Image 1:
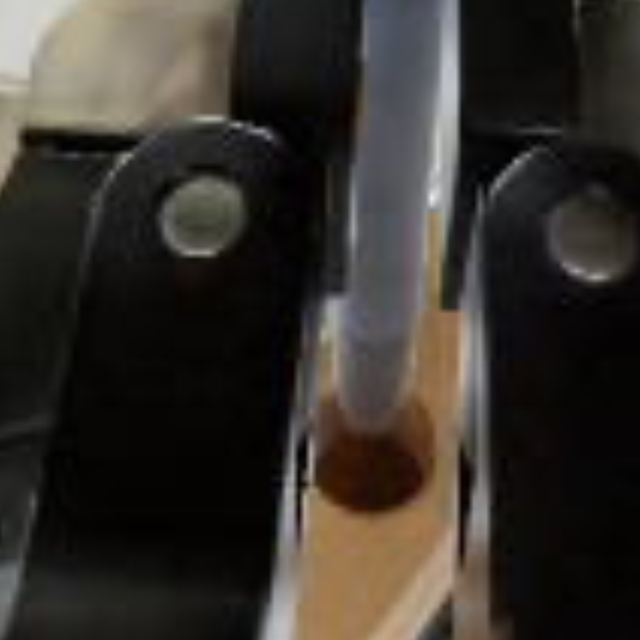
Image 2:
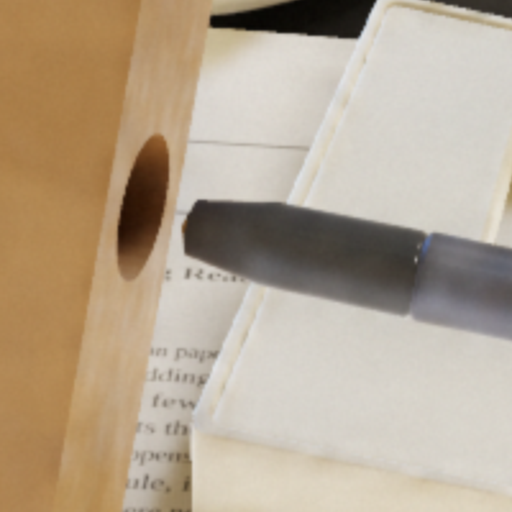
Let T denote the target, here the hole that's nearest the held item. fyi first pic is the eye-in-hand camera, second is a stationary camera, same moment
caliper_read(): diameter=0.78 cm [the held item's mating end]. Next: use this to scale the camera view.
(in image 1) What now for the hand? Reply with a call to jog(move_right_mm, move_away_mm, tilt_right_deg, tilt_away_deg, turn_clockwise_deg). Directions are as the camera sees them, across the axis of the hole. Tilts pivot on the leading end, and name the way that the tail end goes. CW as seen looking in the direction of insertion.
jog(0.4, -1.5, 0, -1, 0)
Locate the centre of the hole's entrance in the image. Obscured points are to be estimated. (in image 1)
(370, 445)
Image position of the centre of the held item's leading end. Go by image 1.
(369, 414)
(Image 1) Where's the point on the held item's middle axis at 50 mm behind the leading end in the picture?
(388, 132)
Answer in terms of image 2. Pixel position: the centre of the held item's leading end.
(181, 225)
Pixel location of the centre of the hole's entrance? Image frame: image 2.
(144, 207)
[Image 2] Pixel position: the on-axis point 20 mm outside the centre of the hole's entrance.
(367, 252)
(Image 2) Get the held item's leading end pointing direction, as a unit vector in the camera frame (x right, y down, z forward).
[-0.98, -0.21, -0.05]
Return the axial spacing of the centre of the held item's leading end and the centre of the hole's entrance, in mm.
3 mm
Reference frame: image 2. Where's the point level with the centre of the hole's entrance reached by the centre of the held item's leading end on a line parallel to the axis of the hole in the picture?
(145, 218)
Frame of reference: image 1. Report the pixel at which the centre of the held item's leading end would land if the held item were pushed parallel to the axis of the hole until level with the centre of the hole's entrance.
(368, 428)
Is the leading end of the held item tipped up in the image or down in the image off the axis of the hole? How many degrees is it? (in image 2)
Up, 1°
